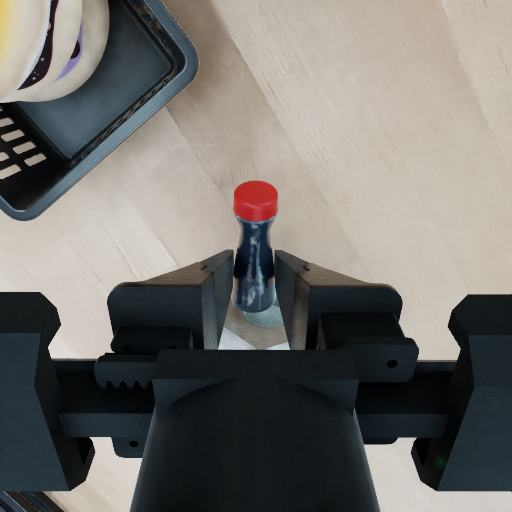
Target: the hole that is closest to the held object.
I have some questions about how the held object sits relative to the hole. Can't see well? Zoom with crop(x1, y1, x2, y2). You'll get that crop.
crop(100, 140, 340, 380)
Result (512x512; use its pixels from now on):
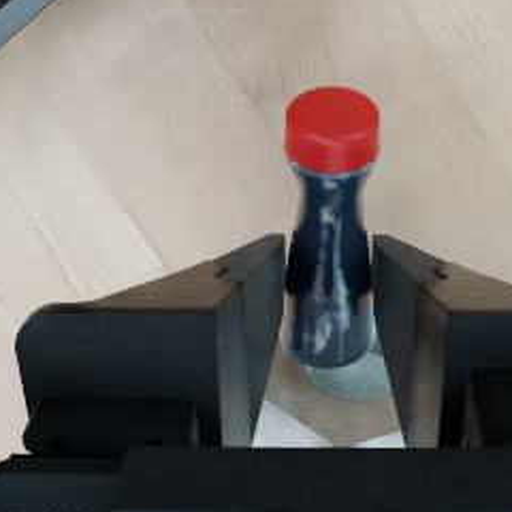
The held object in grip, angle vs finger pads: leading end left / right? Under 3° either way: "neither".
neither
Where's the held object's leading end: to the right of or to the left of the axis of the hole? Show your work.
Leading end at (327, 333), hole at (358, 359)
Gap along the axis ≈ 5.8 mm
Pushed straight in, it lands at (327, 350)
Its miss has a component of 31.2 px left
Scale that way ≈ 4.24 px/mm
Offset = 31.2 / 4.24 = 7.4 mm
So: Left
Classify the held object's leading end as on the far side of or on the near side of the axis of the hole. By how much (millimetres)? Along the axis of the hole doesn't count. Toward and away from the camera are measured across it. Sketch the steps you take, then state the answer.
Leading end at (327, 333), hole at (358, 359)
Gap along the axis ≈ 5.8 mm
Pushed straight in, it lands at (327, 350)
Its miss has a component of 7.7 px to the far side
Scale that way ≈ 3.03 px/mm
Offset = 7.7 / 3.03 = 2.5 mm
So: Far side, 2.5 mm
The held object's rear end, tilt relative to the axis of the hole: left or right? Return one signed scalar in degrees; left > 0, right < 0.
-1
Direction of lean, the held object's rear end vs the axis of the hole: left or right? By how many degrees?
Right, 1°
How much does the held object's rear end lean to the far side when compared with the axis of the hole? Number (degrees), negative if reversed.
-5
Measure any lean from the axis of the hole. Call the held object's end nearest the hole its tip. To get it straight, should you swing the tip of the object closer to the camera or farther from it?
closer
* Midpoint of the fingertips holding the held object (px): (328, 244)
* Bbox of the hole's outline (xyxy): [304, 322, 412, 399]
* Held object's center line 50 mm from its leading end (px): (331, 164)
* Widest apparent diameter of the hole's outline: 108 px
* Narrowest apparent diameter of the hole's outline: 77 px
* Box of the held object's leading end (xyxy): [279, 298, 375, 370]
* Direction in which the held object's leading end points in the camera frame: [-0.02, 0.72, 0.69]
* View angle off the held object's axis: 41°
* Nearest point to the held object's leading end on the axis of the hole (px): (358, 341)
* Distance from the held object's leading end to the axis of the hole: 7.8 mm
